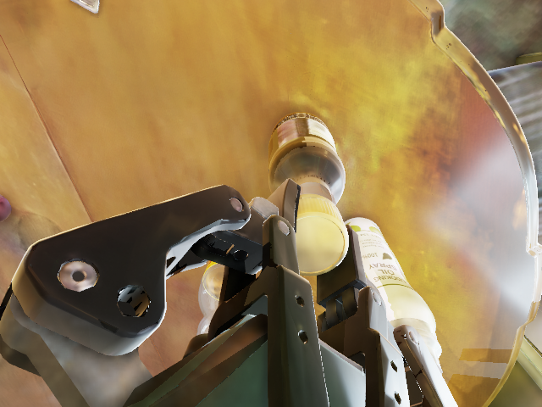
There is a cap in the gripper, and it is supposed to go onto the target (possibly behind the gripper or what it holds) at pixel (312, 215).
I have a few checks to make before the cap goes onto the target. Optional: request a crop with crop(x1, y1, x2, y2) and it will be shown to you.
crop(220, 150, 350, 280)
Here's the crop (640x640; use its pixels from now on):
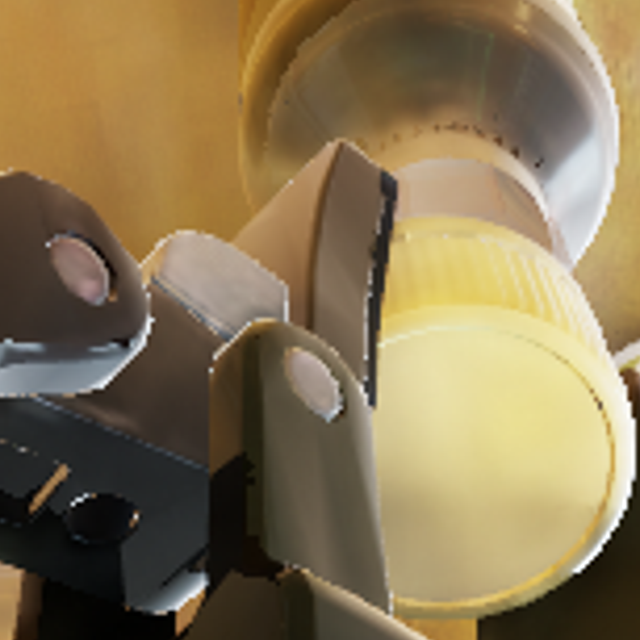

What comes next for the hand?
Shift the cap 3 mm right and 3 mm away from the camera. Then slide it straight on.

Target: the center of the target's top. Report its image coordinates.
[455, 324]

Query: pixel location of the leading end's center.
[428, 371]

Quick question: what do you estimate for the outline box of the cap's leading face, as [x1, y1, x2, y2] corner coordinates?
[261, 214, 597, 515]

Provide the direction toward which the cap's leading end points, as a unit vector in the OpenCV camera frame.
[0.03, -0.38, 0.93]

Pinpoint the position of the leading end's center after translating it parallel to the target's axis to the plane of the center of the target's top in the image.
[420, 308]

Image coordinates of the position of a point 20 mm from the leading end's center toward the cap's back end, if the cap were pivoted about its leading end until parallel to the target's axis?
[443, 477]

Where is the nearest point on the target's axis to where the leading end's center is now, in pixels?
[467, 389]
